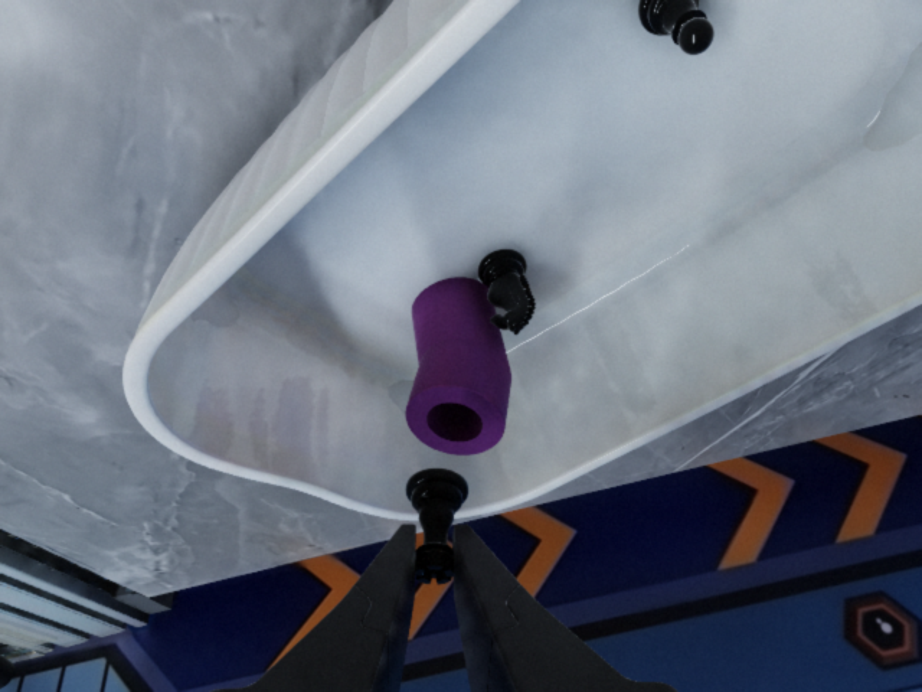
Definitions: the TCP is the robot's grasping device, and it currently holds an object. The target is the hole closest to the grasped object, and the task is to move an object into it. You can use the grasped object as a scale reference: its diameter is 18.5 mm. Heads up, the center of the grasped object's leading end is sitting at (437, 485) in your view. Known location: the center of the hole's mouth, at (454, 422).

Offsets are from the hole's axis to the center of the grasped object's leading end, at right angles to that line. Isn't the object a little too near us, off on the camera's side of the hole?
Yes
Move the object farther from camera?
Yes
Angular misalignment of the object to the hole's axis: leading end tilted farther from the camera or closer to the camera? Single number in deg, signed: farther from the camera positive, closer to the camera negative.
-1
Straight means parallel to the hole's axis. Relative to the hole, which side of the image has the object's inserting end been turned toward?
Left
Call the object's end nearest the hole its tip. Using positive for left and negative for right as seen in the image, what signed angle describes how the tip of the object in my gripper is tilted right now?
9°
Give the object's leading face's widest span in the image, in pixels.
62
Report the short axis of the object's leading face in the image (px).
36
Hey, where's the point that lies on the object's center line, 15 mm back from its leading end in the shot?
(435, 530)
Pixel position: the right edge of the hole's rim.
(482, 429)
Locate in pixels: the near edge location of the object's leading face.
(441, 466)
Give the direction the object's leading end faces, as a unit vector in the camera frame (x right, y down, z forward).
[0.00, -0.68, 0.73]
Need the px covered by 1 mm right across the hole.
2.9
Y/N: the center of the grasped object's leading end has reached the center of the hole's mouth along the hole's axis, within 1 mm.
No
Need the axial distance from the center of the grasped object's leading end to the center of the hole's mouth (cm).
3.15
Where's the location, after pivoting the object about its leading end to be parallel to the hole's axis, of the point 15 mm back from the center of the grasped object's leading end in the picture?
(427, 528)
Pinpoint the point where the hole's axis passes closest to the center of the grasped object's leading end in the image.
(437, 499)
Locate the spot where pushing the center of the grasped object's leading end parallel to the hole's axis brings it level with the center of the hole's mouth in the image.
(454, 408)
